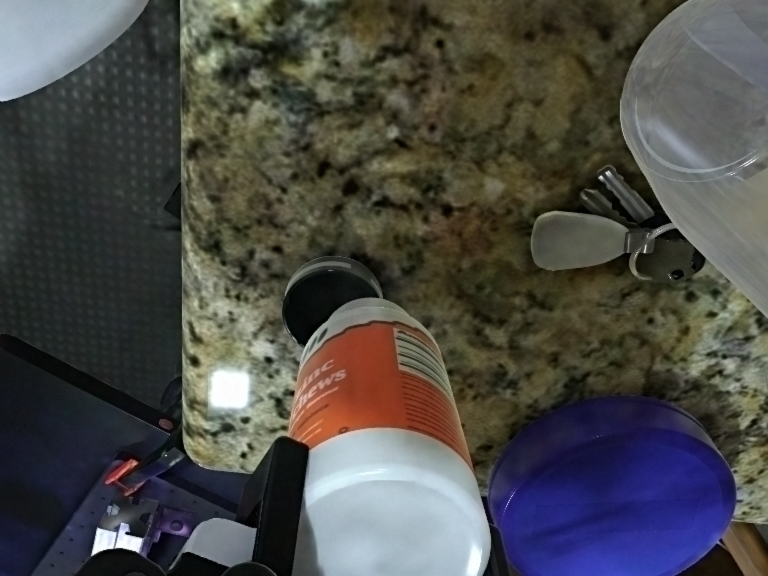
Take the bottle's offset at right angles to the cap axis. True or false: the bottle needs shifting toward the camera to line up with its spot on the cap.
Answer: True
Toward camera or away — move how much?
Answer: 6 mm toward the camera.
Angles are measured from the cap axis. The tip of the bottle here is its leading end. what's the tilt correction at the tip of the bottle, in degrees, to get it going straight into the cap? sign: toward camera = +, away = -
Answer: +5°
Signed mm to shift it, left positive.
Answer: 15 mm
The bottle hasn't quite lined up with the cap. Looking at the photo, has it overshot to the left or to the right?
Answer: It has overshot to the right.
